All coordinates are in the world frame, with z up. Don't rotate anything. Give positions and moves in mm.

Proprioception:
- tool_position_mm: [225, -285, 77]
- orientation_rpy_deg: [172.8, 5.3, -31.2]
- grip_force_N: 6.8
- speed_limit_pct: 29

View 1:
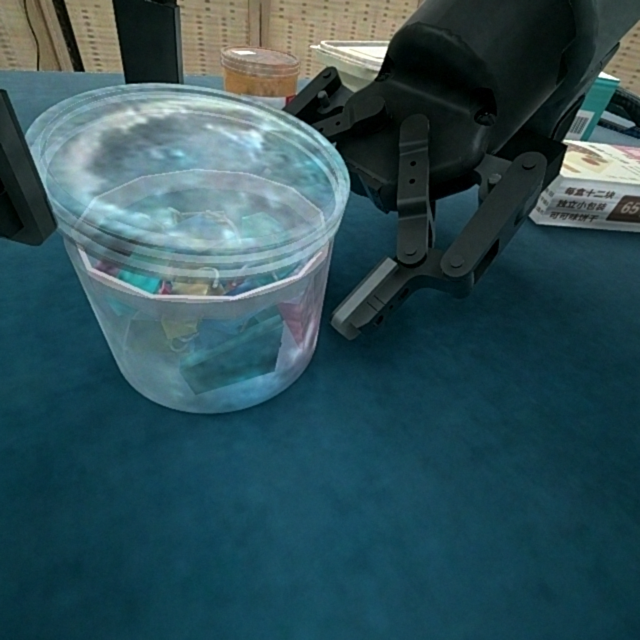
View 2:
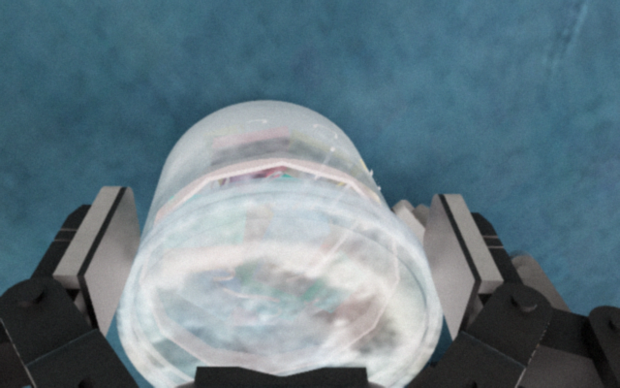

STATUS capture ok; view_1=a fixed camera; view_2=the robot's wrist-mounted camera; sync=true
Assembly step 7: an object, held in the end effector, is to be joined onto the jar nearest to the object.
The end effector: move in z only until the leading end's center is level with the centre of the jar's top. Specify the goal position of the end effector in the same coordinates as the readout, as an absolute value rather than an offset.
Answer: [225, -285, 63]
